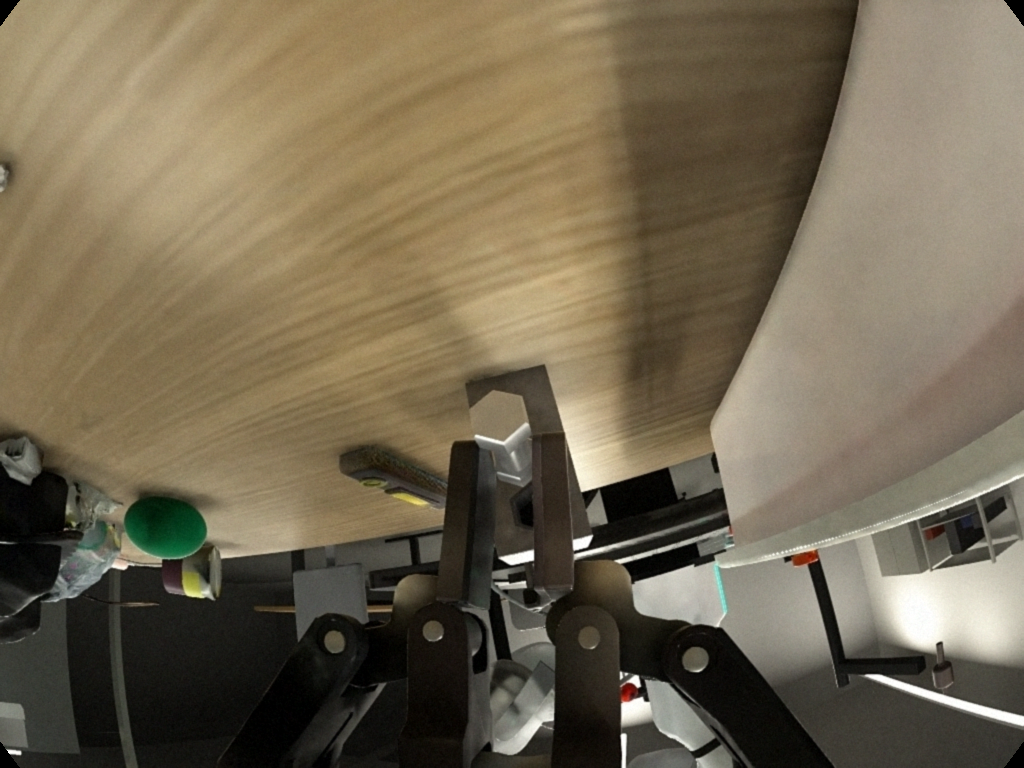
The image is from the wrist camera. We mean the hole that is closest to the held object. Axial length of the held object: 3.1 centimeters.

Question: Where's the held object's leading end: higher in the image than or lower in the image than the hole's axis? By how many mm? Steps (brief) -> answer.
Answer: Leading end at [518, 464], hole at [536, 507]
Gap along the axis ≈ 34.0 mm
Pushed straight in, it lands at [528, 493]
Its miss has a component of 14.1 px toward the top of the picture
Scale that way ≈ 2.8 px/mm
Offset = 14.1 / 2.8 = 5.0 mm
Final answer: 5.0 mm higher
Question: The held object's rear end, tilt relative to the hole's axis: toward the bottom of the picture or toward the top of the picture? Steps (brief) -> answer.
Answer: Leading end at [518, 464]
30 mm back along its center line: [498, 418]
If it were straight, that would be at [503, 421]
The difference has a component of 4.3 px toward the top of the picture
At about 4.37 px/mm, that's 4.3 / 4.37 = 1.0 mm
Its rear end leans asin(1.0 / 30) = 2° that way, so its leading end points toward the bottom of the picture
Final answer: Up
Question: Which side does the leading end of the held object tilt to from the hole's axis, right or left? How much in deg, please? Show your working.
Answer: Leading end at [518, 464]
30 mm back along its center line: [498, 418]
If it were straight, that would be at [503, 421]
The difference has a component of 5.0 px left
At about 4.72 px/mm, that's 5.0 / 4.72 = 1.1 mm
Its rear end leans asin(1.1 / 30) = 2° that way, so its leading end points right
Final answer: 2 deg right
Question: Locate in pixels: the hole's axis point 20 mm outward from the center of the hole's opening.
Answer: [531, 493]
